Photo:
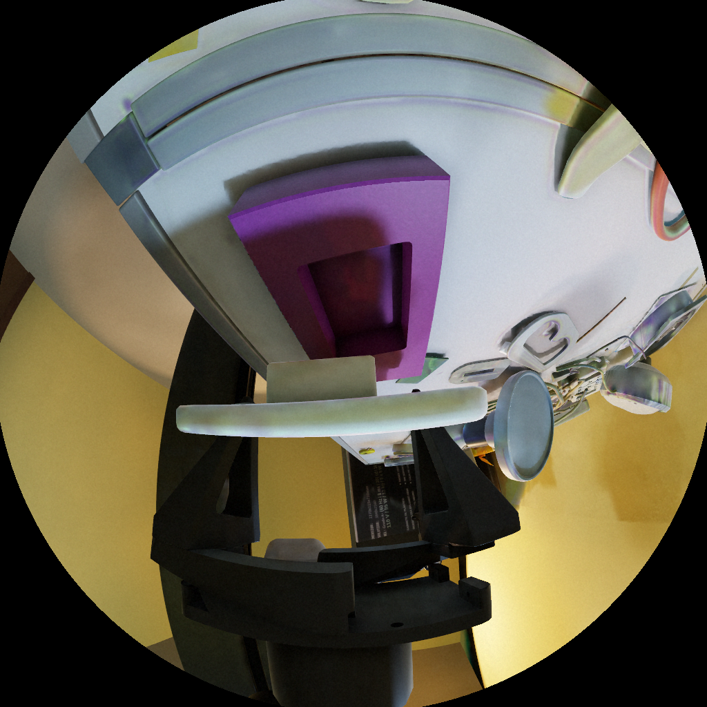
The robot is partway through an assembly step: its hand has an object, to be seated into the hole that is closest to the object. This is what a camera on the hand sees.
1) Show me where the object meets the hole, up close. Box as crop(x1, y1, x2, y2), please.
crop(170, 210, 460, 500)
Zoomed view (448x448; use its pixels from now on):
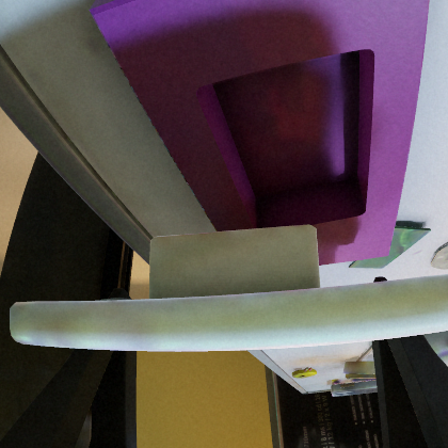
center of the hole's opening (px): (300, 165)
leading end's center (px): (244, 257)
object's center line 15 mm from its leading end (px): (247, 313)
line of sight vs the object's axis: 77°
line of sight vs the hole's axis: 51°
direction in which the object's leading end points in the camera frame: [-0.06, -0.95, 0.31]
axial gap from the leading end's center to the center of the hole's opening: 16 mm
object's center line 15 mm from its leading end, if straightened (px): (246, 311)
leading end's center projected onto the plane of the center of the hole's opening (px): (243, 208)

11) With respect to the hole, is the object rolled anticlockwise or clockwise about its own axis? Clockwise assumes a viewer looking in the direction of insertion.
clockwise

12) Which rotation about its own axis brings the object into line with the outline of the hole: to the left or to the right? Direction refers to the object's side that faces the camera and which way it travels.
left

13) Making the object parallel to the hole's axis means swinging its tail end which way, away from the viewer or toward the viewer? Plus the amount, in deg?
12° toward

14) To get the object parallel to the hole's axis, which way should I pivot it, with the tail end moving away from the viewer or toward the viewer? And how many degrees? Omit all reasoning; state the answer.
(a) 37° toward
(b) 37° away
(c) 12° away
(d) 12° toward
d

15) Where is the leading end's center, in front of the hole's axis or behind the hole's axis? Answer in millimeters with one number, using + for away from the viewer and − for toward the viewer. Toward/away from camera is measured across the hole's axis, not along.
+18

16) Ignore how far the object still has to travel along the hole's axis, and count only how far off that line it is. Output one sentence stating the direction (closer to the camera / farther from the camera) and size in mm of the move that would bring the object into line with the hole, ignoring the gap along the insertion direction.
Move it 18 mm closer to the camera.

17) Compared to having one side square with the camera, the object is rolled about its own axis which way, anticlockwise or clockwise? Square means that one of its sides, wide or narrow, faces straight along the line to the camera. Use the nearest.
anticlockwise
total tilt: 12°
